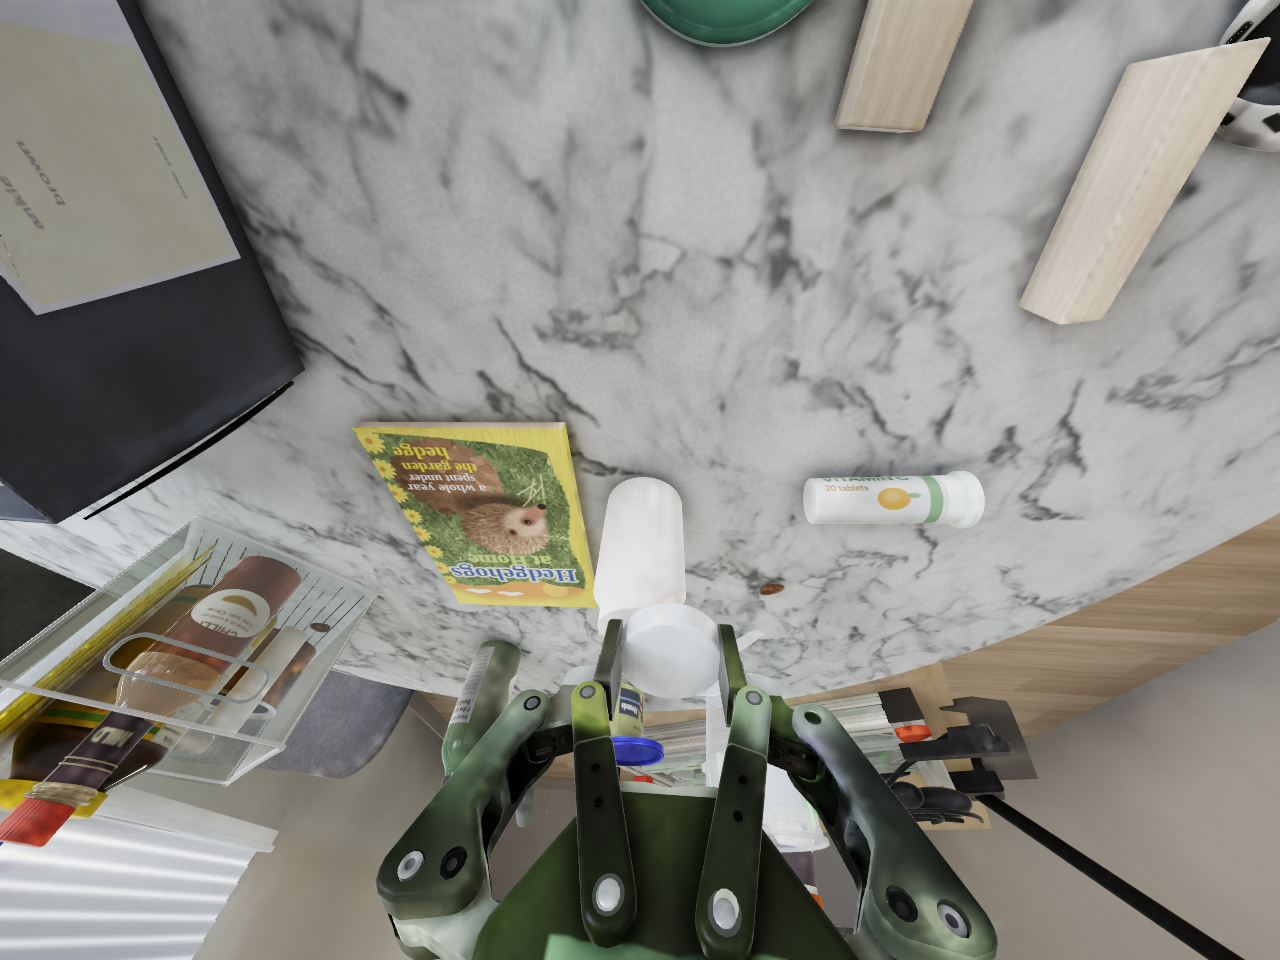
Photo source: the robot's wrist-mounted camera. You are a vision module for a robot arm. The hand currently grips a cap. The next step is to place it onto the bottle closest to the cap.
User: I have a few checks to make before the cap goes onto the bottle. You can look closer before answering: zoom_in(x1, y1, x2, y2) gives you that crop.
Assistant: zoom_in(540, 520, 820, 800)
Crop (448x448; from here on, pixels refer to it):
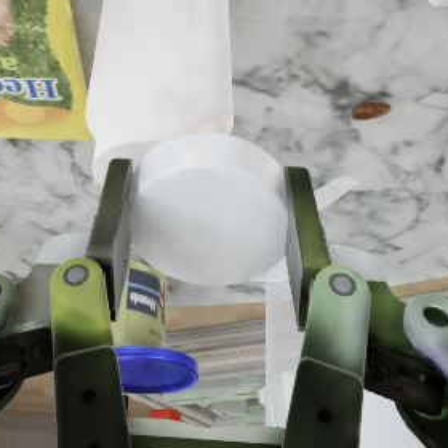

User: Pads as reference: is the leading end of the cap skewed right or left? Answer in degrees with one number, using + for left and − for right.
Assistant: 0.3

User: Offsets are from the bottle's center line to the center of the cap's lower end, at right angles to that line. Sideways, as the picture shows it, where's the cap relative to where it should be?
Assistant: Too far right

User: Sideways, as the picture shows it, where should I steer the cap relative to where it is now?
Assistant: Further left

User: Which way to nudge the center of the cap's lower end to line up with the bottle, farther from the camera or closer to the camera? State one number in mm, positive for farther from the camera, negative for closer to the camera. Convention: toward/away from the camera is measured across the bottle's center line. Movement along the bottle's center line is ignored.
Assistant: 9

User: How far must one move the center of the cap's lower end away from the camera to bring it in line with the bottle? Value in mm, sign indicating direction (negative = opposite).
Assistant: 9

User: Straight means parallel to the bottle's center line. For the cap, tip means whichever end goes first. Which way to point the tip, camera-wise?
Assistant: Toward the camera.

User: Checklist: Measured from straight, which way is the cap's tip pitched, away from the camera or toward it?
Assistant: The tip is pitched 16.6° away from the camera.

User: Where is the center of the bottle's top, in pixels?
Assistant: [155, 175]

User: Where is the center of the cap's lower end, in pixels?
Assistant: [209, 193]

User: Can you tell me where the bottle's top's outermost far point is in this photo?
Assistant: [156, 205]

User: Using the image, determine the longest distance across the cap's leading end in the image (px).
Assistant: 158 px

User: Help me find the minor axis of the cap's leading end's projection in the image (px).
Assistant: 116 px

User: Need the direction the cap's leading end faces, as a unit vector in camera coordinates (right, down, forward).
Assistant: [0.08, -0.41, 0.91]

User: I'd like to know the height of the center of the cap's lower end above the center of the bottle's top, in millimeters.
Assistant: 10 mm

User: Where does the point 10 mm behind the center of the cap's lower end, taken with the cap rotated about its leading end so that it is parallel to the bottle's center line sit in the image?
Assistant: [209, 227]

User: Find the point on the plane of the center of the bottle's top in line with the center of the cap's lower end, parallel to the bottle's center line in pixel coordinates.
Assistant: [208, 163]
